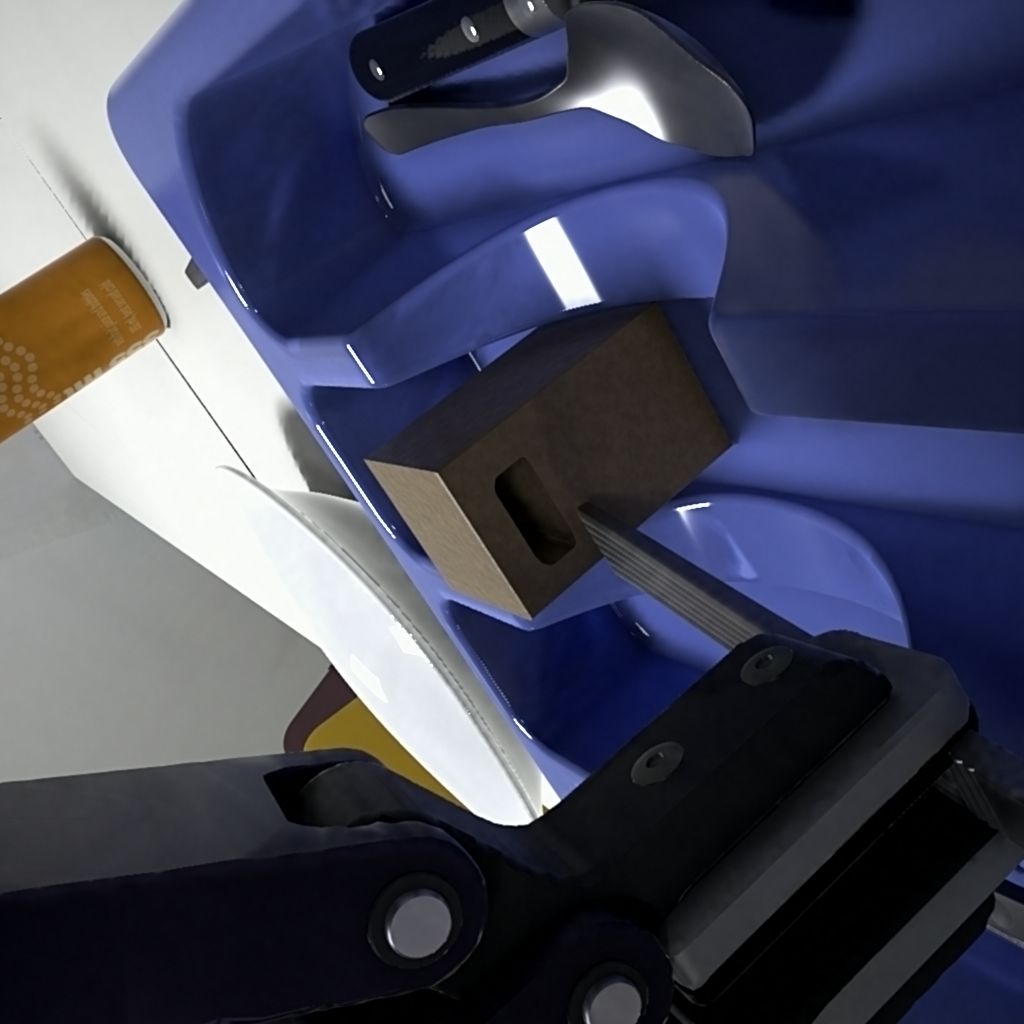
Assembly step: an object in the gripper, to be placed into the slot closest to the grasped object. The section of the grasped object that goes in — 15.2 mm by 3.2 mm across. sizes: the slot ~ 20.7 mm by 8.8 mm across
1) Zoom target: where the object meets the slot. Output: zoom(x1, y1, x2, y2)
zoom(460, 310, 900, 750)
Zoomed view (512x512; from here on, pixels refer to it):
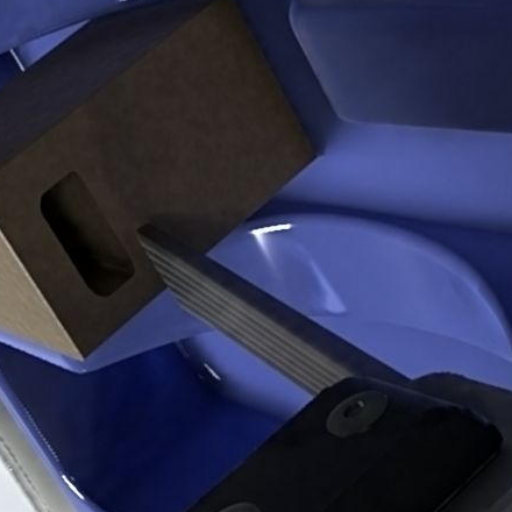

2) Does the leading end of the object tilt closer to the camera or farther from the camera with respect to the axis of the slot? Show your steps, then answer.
Leading end at (163, 265)
50 mm back along its center line: (293, 347)
If it were straight, that would be at (378, 315)
The difference has a component of 68.4 px closer to the camera
At about 6.45 px/mm, that's 68.4 / 6.45 = 10.6 mm
Its tail end leans asin(10.6 / 50) = 12° that way, so its leading end points farther from the camera
Final answer: Farther

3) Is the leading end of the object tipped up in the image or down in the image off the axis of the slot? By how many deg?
7° up

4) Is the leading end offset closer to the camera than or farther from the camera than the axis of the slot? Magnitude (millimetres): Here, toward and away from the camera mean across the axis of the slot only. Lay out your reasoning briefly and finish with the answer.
Leading end at (163, 265), slot at (87, 237)
Gap along the axis ≈ 9.9 mm
Pushed straight in, it lands at (130, 257)
Its miss has a component of 46.8 px farther from the camera
Scale that way ≈ 5.41 px/mm
Offset = 46.8 / 5.41 = 8.7 mm
Final answer: 8.7 mm farther
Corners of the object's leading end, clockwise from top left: (131, 230), (146, 220), (194, 298), (179, 308)
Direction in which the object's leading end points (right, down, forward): [-0.24, -0.18, 0.96]
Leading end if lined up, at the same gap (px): (118, 244)
